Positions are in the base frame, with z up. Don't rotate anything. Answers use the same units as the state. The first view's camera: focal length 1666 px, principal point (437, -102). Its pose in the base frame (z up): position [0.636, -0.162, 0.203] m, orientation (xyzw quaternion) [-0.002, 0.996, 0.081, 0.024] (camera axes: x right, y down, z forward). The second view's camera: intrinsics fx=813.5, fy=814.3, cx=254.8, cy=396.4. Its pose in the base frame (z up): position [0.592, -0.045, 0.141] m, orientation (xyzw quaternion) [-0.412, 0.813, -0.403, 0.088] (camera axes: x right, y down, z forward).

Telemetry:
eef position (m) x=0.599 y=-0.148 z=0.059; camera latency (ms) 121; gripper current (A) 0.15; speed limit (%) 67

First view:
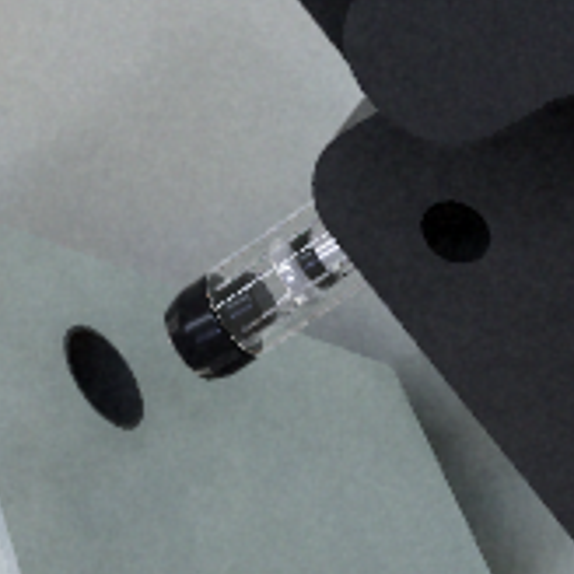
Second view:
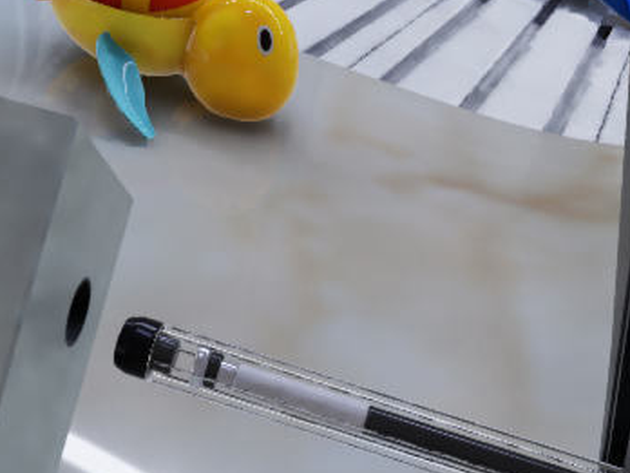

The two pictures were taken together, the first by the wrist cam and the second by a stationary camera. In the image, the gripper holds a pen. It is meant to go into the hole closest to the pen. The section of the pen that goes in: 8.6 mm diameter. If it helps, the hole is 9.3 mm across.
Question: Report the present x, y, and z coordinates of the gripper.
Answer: x=0.599 y=-0.148 z=0.059
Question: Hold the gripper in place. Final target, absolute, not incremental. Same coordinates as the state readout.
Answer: x=0.599 y=-0.148 z=0.059
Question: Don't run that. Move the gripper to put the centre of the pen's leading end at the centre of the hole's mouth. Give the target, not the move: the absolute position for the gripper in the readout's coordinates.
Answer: x=0.606 y=-0.145 z=0.060
